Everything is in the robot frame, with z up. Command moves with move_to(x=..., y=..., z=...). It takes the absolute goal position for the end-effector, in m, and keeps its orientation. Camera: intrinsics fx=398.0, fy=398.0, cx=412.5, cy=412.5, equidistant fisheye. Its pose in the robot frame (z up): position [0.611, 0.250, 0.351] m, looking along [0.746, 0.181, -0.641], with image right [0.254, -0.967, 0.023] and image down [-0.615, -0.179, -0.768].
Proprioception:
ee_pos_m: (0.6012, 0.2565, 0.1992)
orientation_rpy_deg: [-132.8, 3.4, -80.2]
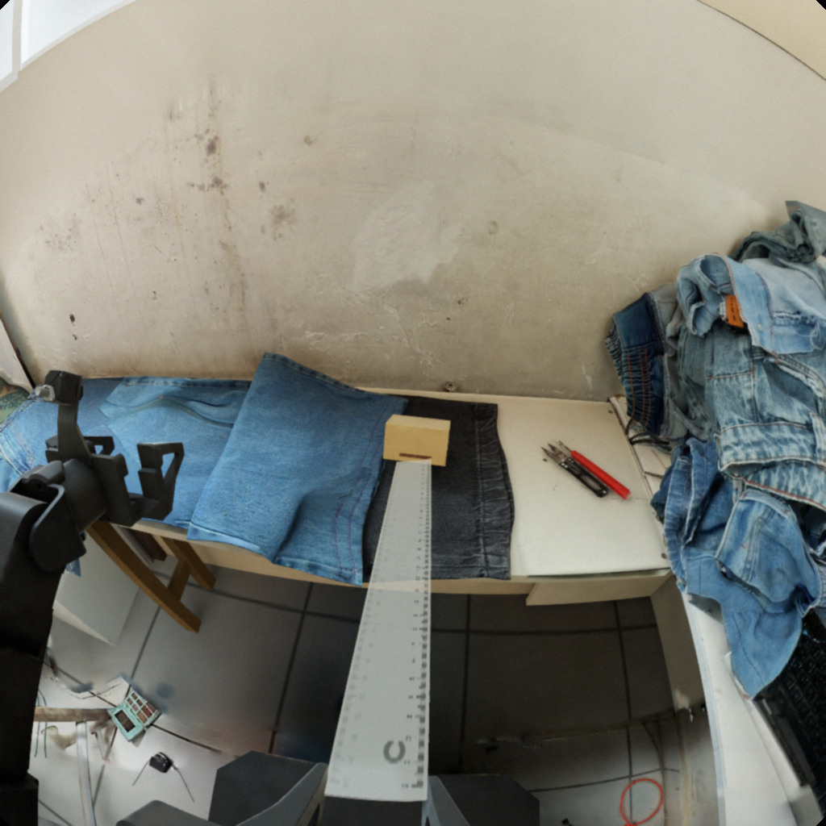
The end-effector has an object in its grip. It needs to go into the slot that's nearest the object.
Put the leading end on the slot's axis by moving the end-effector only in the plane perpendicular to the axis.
move_to(x=0.5982, y=0.2582, z=0.1941)

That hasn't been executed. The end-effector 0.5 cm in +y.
move_to(x=0.6012, y=0.2615, z=0.1992)
